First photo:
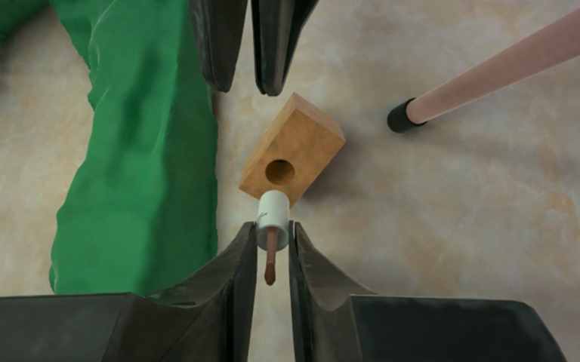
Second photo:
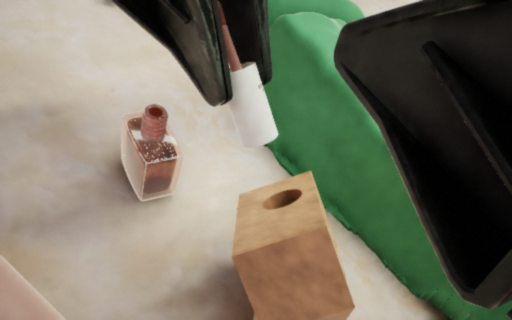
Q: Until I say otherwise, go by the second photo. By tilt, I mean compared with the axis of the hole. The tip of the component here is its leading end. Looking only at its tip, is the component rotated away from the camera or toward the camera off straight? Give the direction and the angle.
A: Away from the camera, 3°
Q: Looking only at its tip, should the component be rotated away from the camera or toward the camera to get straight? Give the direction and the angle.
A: Toward the camera, 3°
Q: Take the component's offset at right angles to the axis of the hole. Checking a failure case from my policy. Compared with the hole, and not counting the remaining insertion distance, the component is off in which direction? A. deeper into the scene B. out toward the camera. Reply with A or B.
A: A
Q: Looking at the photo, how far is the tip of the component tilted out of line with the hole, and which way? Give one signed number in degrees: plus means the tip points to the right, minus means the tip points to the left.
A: -2°
